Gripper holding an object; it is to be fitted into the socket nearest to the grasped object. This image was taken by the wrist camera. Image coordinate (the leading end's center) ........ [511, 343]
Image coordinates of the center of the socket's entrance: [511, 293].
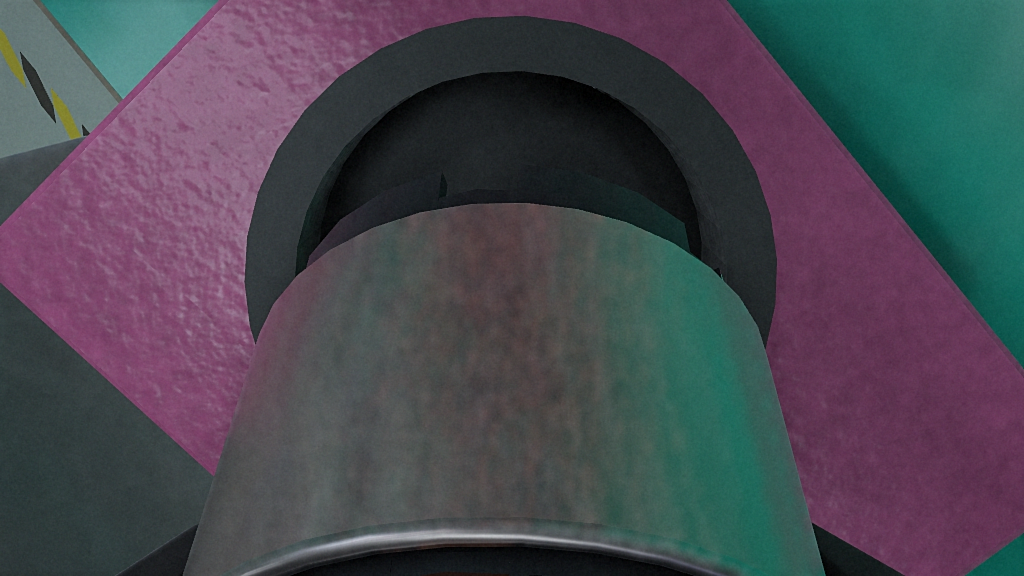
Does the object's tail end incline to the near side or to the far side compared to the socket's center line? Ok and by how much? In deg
Far side, 28°

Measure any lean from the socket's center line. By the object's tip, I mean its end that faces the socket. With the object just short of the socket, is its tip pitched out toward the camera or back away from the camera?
Out toward the camera

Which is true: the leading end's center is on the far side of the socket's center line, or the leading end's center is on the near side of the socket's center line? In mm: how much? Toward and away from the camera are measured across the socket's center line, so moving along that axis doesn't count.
Far side, 0.3 mm

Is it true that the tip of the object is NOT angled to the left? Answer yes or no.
yes

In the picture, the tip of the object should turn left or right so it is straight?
left
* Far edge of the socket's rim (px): [516, 489]
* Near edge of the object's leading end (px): [502, 163]
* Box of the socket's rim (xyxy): [296, 71, 726, 488]
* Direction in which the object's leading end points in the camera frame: [0.02, -0.68, 0.73]
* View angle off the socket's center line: 15°
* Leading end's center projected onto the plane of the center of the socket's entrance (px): [510, 295]
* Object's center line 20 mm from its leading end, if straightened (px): [513, 431]
